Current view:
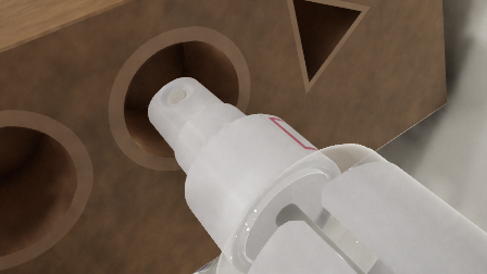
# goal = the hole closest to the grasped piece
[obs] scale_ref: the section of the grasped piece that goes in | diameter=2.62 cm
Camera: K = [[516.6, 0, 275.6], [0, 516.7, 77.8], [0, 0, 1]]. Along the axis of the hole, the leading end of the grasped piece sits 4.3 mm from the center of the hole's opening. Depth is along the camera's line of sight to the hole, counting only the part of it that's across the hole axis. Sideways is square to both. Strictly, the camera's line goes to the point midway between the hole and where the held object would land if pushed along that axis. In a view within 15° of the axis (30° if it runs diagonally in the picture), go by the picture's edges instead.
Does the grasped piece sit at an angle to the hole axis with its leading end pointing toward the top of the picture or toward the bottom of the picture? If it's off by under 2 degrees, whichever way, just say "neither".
Up
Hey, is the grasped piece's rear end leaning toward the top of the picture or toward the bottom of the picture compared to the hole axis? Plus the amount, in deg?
Down, 4 degrees
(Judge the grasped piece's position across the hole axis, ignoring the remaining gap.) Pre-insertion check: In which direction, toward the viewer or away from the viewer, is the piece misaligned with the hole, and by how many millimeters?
Toward the viewer, 4.9 mm
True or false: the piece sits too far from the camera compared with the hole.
False
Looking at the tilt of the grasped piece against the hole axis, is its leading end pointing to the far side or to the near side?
Near side
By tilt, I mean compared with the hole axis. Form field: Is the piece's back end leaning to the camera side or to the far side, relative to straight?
The back end leans 11° to the far side.
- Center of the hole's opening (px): x=185, y=101
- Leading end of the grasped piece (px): x=174, y=101
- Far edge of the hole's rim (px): x=222, y=132
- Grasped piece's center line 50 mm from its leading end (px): x=309, y=238
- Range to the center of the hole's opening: 13.4 cm
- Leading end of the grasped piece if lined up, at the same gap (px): x=192, y=106
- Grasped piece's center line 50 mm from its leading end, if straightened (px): x=297, y=204
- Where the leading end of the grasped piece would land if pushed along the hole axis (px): x=167, y=95
